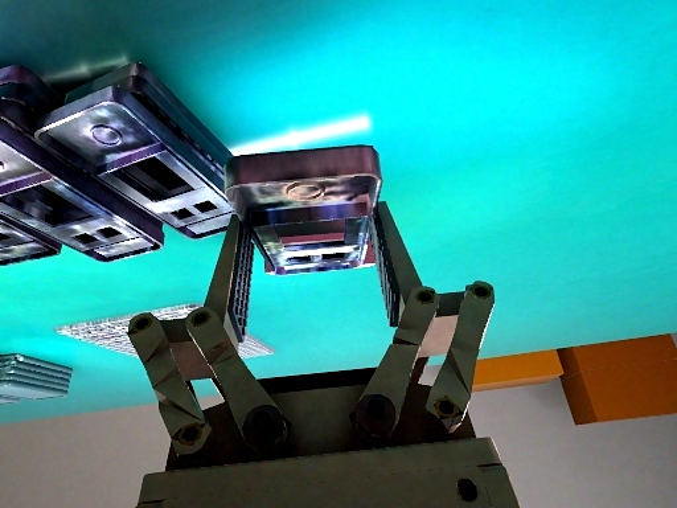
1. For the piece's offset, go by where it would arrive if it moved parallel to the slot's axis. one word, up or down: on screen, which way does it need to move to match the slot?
up
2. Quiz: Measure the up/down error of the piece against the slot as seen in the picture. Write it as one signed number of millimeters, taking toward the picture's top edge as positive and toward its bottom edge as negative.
-11 mm
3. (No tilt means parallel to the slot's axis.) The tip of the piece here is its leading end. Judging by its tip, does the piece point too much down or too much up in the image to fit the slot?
down
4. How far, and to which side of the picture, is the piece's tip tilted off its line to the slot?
3° to the right
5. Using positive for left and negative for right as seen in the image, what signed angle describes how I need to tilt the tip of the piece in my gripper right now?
3°
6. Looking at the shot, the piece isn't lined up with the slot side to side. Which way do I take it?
Right
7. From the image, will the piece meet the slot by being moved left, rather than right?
No
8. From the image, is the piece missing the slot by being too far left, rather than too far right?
Yes
